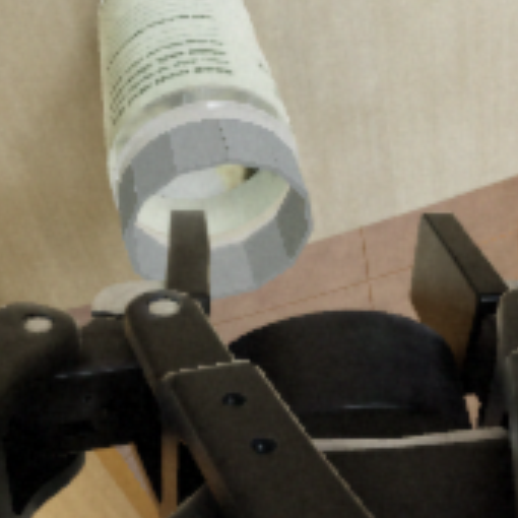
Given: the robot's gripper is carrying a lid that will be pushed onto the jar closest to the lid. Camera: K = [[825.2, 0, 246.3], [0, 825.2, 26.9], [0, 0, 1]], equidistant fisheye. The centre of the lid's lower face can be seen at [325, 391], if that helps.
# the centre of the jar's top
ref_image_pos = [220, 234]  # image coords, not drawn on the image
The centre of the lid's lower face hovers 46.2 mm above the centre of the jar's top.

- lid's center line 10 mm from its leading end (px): [332, 436]
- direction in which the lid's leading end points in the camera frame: [-0.05, -0.51, 0.86]
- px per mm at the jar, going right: 4.5
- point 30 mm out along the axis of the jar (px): [247, 337]
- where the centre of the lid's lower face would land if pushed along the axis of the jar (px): [271, 226]

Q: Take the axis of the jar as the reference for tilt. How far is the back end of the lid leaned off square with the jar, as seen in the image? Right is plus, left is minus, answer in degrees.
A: -8°

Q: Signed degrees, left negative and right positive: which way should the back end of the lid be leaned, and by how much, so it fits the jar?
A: +8°

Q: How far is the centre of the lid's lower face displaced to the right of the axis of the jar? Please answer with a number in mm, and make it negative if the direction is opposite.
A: +11.2

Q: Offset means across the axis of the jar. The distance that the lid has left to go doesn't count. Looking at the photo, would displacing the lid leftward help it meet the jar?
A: Yes
